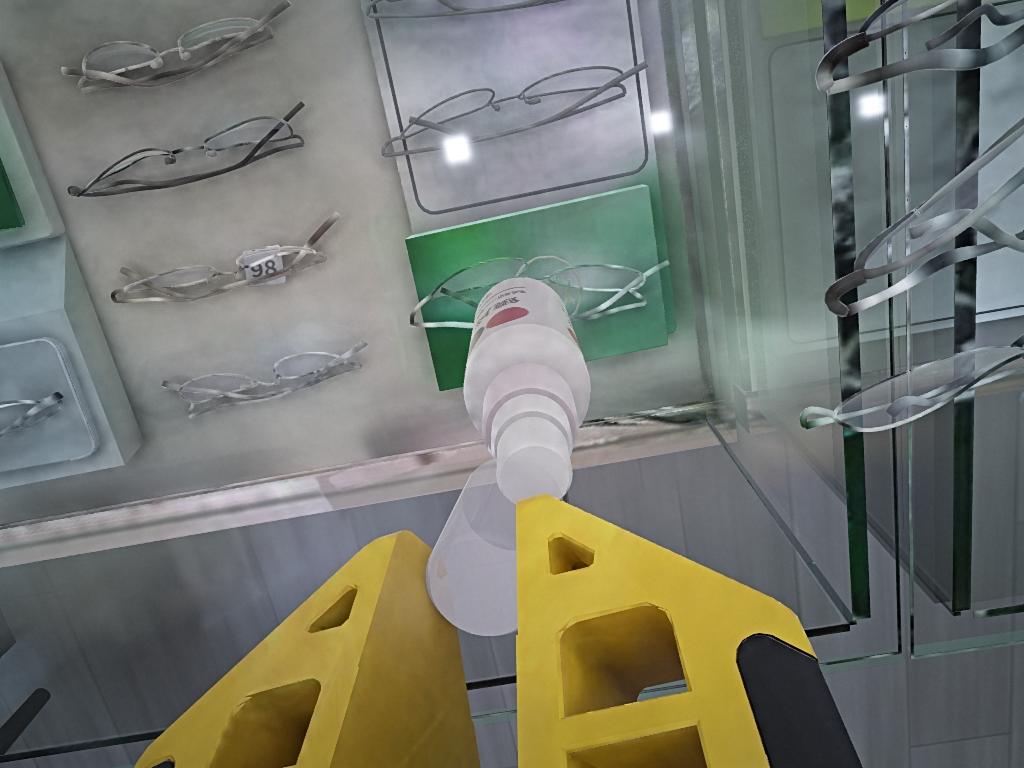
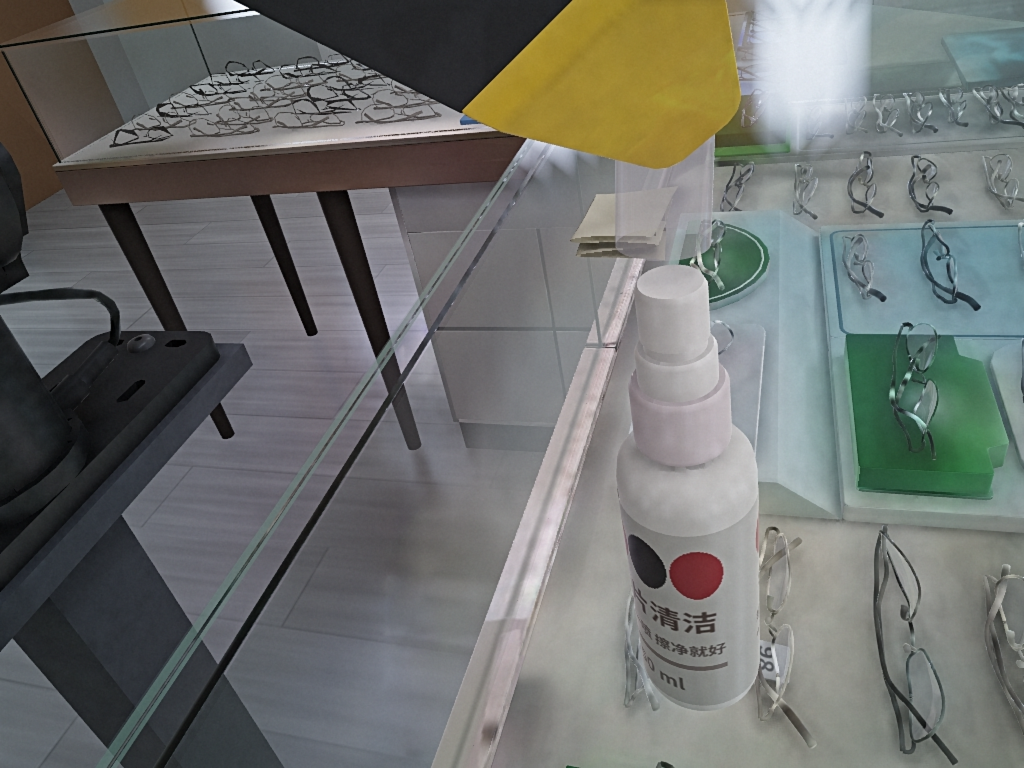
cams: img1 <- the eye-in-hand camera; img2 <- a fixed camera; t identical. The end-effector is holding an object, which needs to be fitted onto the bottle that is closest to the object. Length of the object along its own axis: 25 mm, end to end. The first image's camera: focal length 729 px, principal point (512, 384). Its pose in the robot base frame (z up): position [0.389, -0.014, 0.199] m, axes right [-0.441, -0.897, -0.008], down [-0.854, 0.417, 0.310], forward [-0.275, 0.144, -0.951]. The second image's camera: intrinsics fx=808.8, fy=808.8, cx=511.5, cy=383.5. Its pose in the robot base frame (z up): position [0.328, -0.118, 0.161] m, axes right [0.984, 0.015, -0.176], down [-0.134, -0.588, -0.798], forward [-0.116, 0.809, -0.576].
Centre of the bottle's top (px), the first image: (534, 478)
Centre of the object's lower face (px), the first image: (512, 504)
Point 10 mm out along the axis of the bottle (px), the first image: (535, 506)
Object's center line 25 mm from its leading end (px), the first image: (483, 588)
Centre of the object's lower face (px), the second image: (662, 243)
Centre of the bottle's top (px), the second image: (670, 280)
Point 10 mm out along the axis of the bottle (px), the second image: (666, 228)
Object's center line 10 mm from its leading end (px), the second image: (663, 187)
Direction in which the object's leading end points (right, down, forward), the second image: [0.08, 0.87, 0.49]
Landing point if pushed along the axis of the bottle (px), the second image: (664, 269)
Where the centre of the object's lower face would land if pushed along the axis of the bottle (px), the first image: (512, 490)

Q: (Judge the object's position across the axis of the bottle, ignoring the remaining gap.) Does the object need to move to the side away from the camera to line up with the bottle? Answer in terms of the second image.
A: No

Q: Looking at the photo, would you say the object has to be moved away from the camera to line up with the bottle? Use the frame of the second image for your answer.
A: No

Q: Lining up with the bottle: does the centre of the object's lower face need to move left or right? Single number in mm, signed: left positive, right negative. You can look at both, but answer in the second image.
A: -0.8

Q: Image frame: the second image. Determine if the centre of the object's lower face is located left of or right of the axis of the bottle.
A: Left

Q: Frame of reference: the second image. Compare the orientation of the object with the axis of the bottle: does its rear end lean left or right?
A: Right

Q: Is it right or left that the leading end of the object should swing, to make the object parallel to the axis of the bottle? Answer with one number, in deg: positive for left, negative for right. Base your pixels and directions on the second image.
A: -5.0

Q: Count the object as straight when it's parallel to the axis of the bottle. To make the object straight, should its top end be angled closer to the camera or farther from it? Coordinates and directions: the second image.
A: It should be angled closer to the camera.

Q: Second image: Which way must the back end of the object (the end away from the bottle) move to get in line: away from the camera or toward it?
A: Toward it

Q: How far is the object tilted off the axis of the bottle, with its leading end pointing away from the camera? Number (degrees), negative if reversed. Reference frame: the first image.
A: 2.5

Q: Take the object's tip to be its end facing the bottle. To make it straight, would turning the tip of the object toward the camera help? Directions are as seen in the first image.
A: Yes

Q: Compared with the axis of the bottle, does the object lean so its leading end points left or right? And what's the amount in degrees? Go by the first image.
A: Right, 8.1°

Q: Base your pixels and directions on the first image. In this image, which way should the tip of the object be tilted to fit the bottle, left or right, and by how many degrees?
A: Left, 8.1 degrees
